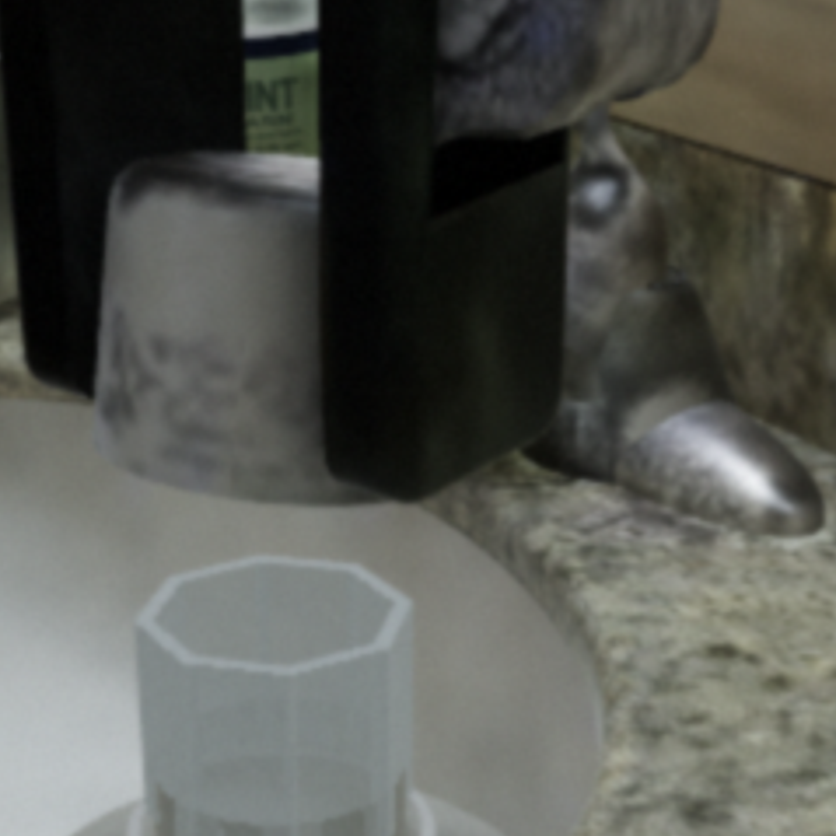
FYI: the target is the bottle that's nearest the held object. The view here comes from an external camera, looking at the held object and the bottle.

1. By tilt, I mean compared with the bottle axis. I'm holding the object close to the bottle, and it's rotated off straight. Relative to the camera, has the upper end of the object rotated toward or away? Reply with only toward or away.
away
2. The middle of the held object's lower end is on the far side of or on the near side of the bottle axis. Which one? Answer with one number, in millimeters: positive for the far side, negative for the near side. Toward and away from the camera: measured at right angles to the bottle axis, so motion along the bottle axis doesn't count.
+0.3
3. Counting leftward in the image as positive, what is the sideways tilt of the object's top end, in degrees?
-7°
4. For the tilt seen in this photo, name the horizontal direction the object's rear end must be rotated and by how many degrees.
Left, 7°
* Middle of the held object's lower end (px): (269, 453)
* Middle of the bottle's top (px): (274, 609)
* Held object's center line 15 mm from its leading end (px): (287, 267)
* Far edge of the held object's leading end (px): (265, 410)
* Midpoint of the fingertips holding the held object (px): (278, 412)
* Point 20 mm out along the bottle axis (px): (267, 383)
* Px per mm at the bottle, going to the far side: 5.3
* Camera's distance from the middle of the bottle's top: 16.7 cm
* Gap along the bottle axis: 13.9 mm
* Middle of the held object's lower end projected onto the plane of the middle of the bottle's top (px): (273, 608)
